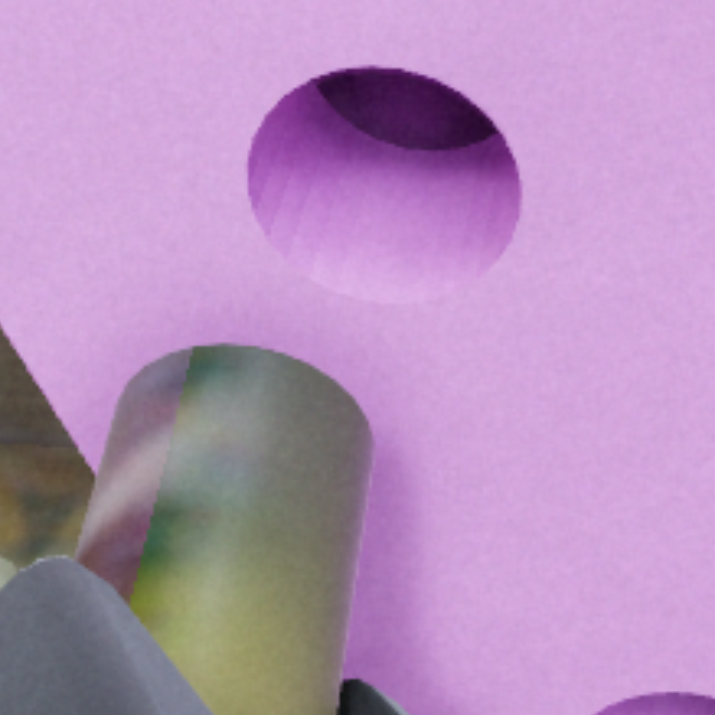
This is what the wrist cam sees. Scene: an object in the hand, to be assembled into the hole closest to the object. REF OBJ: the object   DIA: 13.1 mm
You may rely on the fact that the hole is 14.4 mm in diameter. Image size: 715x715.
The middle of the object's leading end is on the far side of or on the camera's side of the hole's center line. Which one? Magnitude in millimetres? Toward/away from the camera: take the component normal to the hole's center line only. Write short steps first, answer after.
Leading end at [244, 434], hole at [382, 189]
Gap along the axis ≈ 12.0 mm
Pushed straight in, it lands at [289, 298]
Its miss has a component of 131.7 px away from the camera
Scale that way ≈ 15.39 px/mm
Offset = 131.7 / 15.39 = 8.6 mm
Answer: Far side, 8.6 mm
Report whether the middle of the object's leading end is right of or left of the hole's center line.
Left
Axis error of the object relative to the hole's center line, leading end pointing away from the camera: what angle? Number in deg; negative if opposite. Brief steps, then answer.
Leading end at [244, 434]
10 mm back along its center line: [211, 593]
If it were straight, that would be at [201, 568]
The difference has a component of 22.0 px away from the camera
At about 15.53 px/mm, that's 22.0 / 15.53 = 1.4 mm
Its rear end leans asin(1.4 / 10) = 8° that way, so its leading end points towards the camera
Answer: -8
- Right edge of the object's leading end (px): [372, 465]
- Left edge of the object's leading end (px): [116, 402]
